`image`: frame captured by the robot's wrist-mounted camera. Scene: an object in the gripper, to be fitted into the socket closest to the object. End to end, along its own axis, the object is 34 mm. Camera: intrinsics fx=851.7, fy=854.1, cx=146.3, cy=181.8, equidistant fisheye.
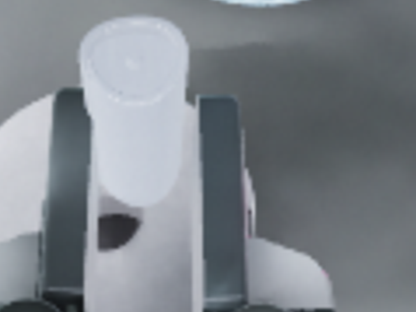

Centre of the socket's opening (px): (103, 208)
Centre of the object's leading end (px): (138, 166)
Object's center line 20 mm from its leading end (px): (136, 107)
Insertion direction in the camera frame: [0.04, 0.45, 0.89]
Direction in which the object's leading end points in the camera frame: [0.01, 0.43, 0.90]
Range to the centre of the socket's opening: 16.9 cm
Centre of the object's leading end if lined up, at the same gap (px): (93, 159)
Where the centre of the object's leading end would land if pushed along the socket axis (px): (143, 215)

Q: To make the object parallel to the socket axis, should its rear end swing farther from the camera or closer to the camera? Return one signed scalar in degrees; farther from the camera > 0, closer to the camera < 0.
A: 1

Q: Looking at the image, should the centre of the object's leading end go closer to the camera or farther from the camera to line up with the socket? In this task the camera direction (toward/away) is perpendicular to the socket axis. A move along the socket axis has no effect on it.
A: Farther

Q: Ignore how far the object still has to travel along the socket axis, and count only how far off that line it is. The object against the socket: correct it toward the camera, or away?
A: away
